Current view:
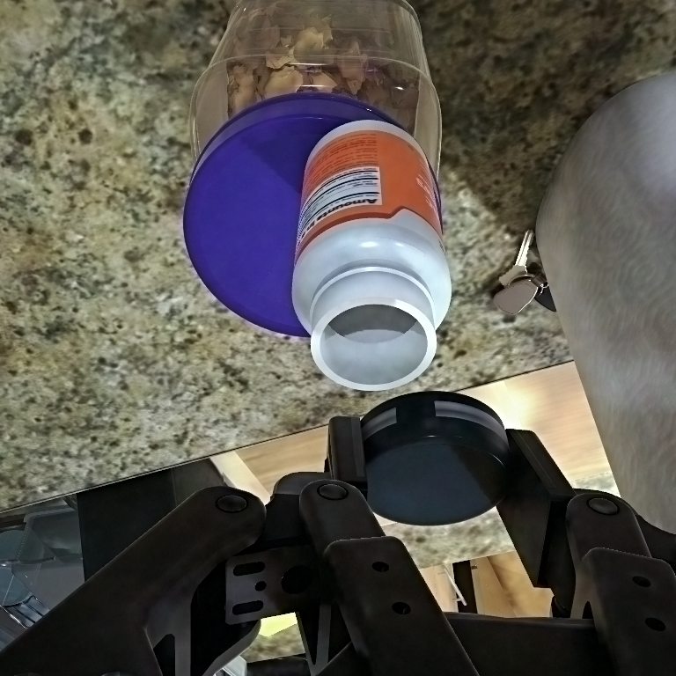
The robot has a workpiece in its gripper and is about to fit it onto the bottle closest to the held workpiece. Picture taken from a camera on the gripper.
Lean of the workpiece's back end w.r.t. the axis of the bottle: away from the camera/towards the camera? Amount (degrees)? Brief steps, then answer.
Leading end at (428, 440)
10 mm back along its center line: (431, 473)
If it were straight, that would be at (431, 471)
The difference has a component of 1.3 px away from the camera
At about 2.54 px/mm, that's 1.3 / 2.54 = 0.5 mm
Its back end leans asin(0.5 / 10) = 3° that way, so its leading end points towards the camera
Answer: 3 degrees away
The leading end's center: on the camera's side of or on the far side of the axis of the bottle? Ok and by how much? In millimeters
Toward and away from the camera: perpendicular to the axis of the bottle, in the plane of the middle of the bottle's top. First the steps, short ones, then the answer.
Leading end at (428, 440), bottle at (373, 346)
Gap along the axis ≈ 31.2 mm
Pushed straight on, it lands at (418, 357)
Its miss has a component of 14.3 px away from the camera
Scale that way ≈ 2.56 px/mm
Offset = 14.3 / 2.56 = 5.6 mm
Answer: 5.6 mm to the far side
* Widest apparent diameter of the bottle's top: 127 px
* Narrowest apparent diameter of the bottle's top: 94 px
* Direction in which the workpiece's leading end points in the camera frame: [0.02, -0.69, 0.72]
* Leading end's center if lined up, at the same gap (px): (376, 428)
